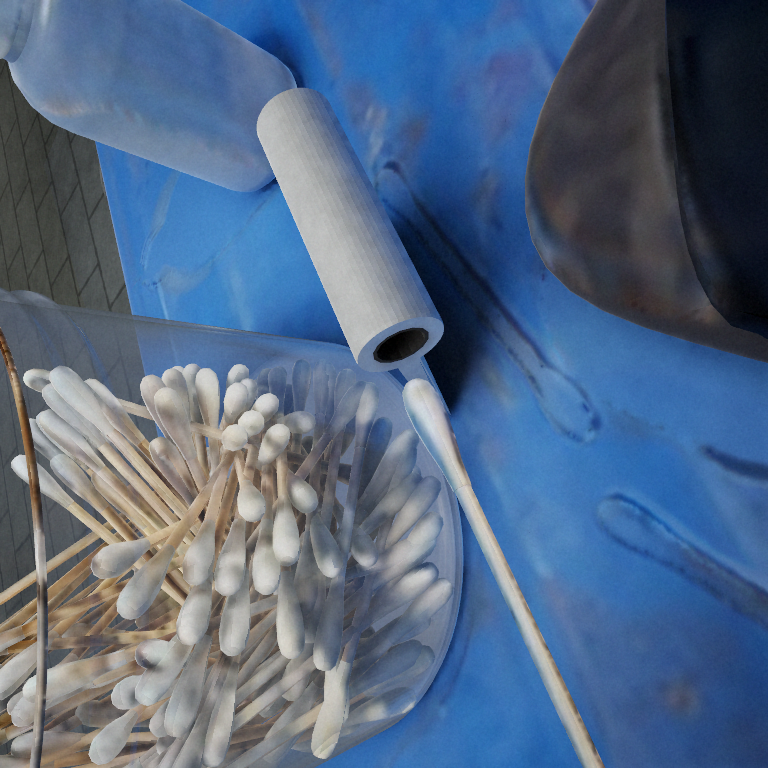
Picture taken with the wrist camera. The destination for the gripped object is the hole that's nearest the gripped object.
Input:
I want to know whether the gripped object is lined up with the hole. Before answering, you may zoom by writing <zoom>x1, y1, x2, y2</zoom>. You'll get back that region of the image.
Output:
<zoom>200, 270, 610, 680</zoom>
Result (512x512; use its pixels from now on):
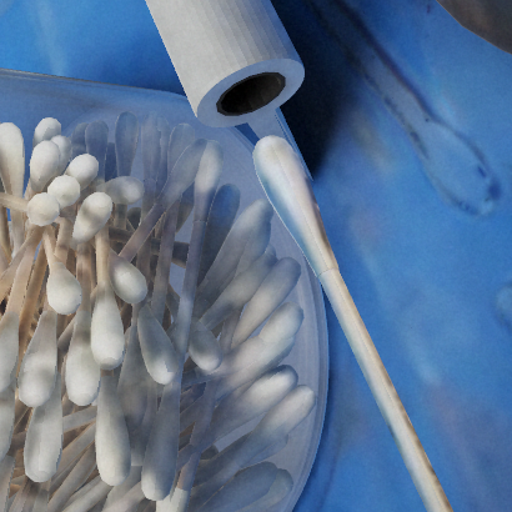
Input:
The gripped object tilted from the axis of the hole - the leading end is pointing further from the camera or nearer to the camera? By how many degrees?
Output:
0°
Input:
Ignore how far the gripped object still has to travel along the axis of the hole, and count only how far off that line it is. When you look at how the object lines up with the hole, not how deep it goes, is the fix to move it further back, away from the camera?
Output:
Yes
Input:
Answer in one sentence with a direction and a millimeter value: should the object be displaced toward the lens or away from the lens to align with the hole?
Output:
It should be displaced 4.6 mm away from the lens.
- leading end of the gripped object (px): (265, 139)
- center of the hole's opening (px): (251, 94)
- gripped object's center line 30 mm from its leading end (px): (402, 430)
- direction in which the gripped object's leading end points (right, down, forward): [-0.37, -0.83, 0.41]
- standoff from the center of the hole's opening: 0.0075 m
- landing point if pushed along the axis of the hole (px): (237, 79)
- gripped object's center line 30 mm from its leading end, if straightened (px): (402, 430)
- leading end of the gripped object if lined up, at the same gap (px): (278, 151)
